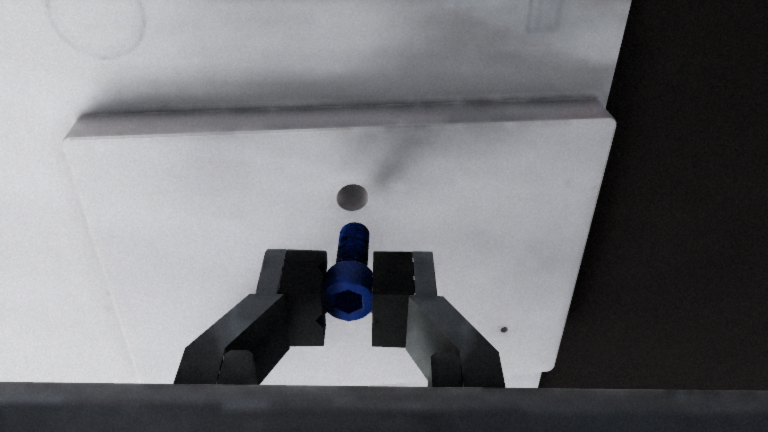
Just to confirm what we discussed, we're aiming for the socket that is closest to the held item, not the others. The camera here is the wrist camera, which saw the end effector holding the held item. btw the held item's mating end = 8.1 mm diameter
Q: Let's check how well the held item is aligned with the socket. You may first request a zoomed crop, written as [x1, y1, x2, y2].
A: [240, 150, 430, 340]
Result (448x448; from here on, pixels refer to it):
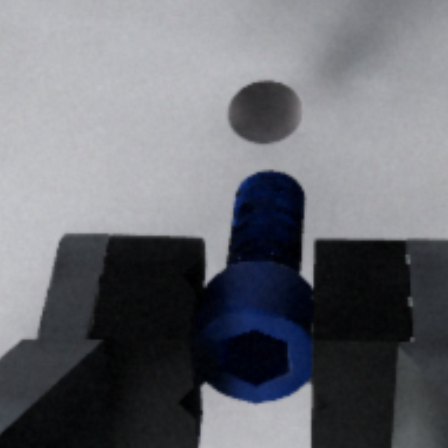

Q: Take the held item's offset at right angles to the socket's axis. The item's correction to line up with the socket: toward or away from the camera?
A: Toward

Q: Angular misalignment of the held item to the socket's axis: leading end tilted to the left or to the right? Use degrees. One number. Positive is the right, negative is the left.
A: 7.0

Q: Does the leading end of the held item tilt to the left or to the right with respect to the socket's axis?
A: right

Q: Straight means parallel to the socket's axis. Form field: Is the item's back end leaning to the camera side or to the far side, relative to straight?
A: The back end leans 1.9° to the camera side.
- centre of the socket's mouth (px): (265, 113)
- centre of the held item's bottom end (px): (270, 196)
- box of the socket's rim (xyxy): [229, 82, 302, 143]
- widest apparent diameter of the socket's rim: 74 px
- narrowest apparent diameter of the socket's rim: 61 px
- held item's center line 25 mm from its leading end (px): (257, 336)
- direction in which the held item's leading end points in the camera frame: [0.01, -0.55, 0.83]
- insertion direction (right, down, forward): [-0.11, -0.57, 0.82]
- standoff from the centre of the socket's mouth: 1.20 cm
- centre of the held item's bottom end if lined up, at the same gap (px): (272, 169)
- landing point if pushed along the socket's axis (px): (263, 139)
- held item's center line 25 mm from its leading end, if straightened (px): (287, 339)
